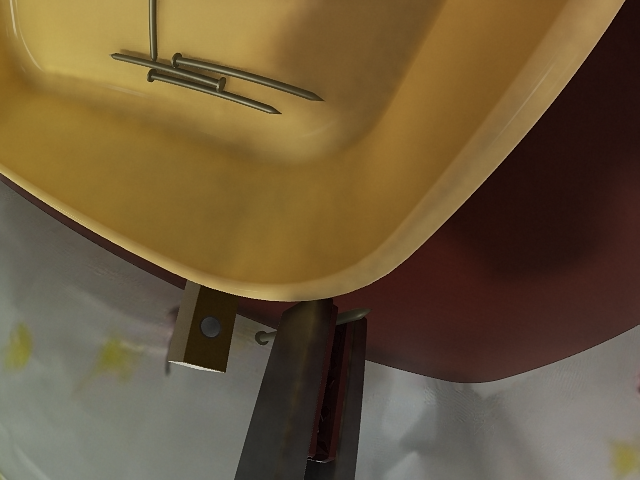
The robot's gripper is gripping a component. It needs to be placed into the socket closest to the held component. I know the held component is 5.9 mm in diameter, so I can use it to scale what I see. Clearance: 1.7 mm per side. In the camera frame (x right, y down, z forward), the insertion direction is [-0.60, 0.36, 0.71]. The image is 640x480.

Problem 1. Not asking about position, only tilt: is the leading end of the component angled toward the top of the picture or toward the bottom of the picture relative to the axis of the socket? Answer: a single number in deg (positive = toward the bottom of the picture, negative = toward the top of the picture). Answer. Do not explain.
1
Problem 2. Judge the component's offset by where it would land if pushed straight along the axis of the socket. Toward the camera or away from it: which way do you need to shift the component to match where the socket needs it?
Toward
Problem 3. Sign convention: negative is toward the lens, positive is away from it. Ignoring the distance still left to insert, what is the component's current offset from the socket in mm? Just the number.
11.1
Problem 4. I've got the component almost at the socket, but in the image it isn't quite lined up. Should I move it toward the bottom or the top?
top
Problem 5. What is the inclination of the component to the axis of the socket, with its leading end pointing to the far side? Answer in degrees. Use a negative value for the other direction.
0
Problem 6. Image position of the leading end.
(261, 338)
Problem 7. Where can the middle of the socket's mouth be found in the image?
(210, 327)
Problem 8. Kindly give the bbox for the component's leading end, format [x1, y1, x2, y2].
[254, 331, 267, 345]
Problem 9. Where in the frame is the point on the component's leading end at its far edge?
(267, 336)
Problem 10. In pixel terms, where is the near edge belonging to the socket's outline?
(201, 329)
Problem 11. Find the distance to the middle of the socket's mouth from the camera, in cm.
13.8 cm
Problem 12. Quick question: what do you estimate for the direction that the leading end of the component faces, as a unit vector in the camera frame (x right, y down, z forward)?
[-0.60, 0.38, 0.71]
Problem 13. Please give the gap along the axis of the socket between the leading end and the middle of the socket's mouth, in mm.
26.2 mm
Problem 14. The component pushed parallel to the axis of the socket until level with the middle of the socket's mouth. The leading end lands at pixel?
(237, 342)
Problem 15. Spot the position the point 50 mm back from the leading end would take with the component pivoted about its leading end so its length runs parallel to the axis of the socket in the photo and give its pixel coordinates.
(346, 320)
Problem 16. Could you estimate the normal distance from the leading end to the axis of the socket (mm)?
15.0 mm
